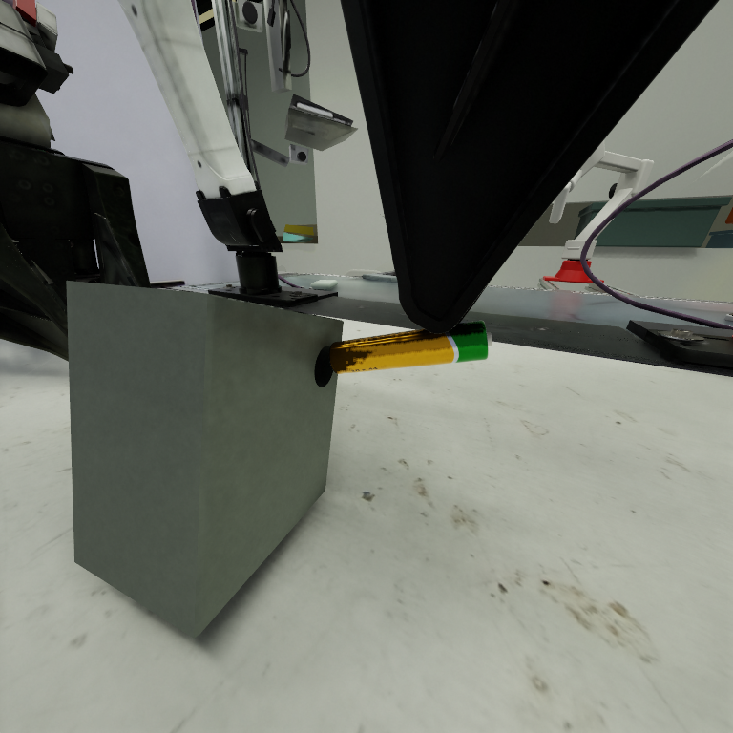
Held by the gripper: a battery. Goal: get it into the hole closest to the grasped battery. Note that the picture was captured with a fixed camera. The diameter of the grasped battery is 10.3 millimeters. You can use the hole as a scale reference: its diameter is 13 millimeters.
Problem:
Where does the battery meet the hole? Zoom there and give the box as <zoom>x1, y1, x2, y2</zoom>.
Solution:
<zoom>290, 270, 470, 450</zoom>
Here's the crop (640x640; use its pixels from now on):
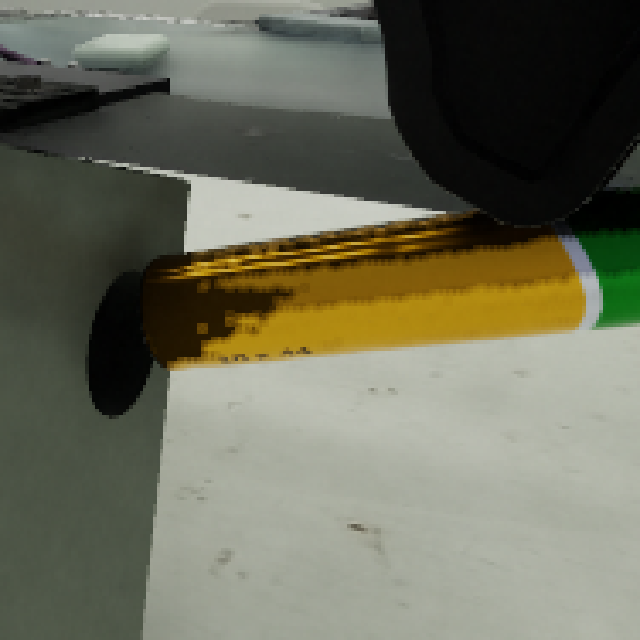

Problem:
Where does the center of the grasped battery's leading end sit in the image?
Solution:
[163, 314]

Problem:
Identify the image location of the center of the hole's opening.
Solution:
[125, 344]

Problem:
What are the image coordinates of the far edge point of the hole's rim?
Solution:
[156, 348]

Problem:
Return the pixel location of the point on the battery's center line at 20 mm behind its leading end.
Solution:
[386, 287]

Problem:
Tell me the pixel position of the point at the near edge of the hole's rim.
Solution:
[88, 339]

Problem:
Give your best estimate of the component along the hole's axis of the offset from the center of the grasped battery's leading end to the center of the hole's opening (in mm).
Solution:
2.7 mm

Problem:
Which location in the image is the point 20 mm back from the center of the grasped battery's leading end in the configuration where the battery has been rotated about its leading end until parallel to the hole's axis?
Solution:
[387, 350]

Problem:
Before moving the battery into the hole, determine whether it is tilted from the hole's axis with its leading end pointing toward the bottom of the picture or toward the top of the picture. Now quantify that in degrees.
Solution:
down, 14°

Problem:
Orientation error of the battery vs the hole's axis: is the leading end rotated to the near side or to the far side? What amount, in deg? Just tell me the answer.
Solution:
far side, 4°

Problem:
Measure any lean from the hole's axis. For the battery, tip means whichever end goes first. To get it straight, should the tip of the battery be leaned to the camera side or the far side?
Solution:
Lean it 4° to the camera side.
